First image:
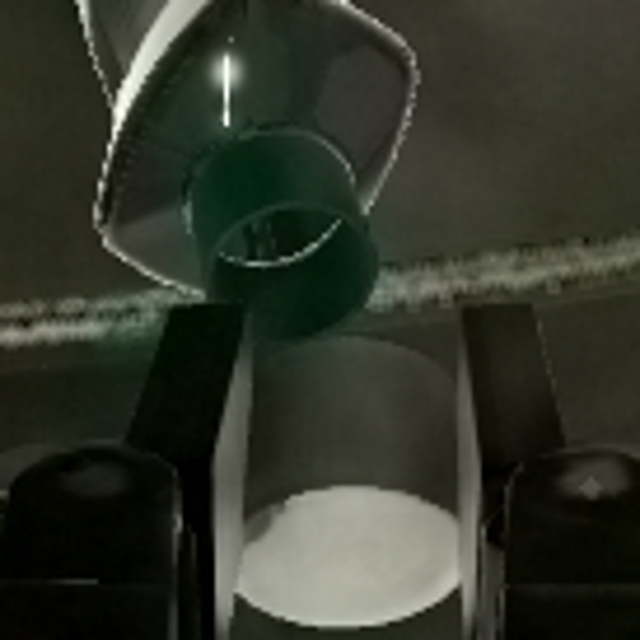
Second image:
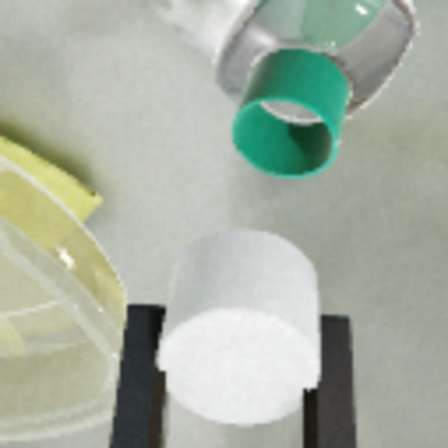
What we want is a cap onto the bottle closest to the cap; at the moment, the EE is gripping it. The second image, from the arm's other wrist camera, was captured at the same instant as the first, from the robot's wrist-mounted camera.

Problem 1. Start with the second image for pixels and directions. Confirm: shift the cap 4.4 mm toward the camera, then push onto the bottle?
No. Swing the cap's back end 7 degrees left and 12 degrees away from the camera, pivoting on its leading end. Then make that move, and slide it straight on.
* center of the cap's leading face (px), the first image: [342, 415]
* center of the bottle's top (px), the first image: [291, 275]
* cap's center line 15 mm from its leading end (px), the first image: [347, 537]
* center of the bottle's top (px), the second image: [283, 139]
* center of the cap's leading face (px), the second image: [244, 285]
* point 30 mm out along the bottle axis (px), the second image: [249, 262]
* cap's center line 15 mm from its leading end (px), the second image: [238, 355]
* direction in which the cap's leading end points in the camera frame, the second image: [0.09, -0.49, 0.87]
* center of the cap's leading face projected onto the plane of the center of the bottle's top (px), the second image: [281, 156]
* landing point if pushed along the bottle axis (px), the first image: [291, 244]

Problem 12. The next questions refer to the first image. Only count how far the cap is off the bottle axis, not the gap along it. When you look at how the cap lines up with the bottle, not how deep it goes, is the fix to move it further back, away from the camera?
Yes

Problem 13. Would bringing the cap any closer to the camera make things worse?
Yes
